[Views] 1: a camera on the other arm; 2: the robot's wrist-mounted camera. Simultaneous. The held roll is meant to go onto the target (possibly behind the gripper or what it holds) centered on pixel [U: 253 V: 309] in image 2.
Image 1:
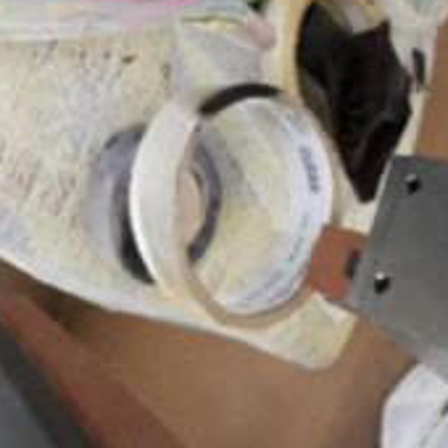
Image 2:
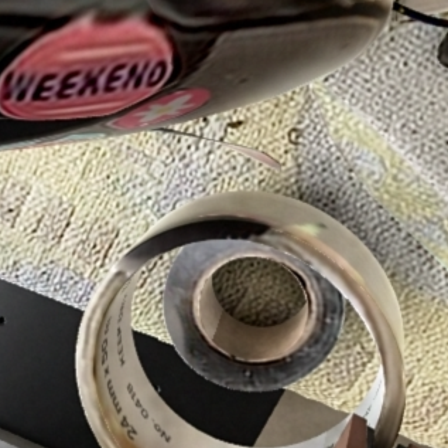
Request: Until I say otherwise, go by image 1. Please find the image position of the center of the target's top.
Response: (169, 209)
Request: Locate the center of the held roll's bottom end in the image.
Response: (223, 197)
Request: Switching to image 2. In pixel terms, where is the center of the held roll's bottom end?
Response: (255, 329)
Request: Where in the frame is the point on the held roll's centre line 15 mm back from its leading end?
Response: (246, 354)
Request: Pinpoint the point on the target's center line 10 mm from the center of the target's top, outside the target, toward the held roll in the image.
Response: (249, 325)
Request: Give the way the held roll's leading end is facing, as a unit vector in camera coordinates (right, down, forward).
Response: [0.12, -0.14, 0.98]
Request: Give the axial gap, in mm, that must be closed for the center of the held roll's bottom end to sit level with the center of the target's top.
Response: 30.9 mm
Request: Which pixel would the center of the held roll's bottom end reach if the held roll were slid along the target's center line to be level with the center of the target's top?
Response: (264, 280)
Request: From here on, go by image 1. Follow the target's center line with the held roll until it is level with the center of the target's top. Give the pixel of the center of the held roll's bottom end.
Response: (177, 182)
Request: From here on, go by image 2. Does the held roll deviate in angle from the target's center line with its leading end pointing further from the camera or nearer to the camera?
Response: further
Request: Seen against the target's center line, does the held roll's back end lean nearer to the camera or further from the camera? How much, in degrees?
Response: 5° nearer
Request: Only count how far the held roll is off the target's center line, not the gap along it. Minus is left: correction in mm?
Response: -2.0 mm
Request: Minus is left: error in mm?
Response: 2.0 mm
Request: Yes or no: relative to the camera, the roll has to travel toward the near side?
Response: No
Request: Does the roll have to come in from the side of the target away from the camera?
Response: No
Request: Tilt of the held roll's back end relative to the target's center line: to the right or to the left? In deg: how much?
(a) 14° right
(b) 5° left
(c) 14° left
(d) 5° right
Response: b
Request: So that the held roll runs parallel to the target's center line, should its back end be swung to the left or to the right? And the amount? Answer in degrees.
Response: 5° right
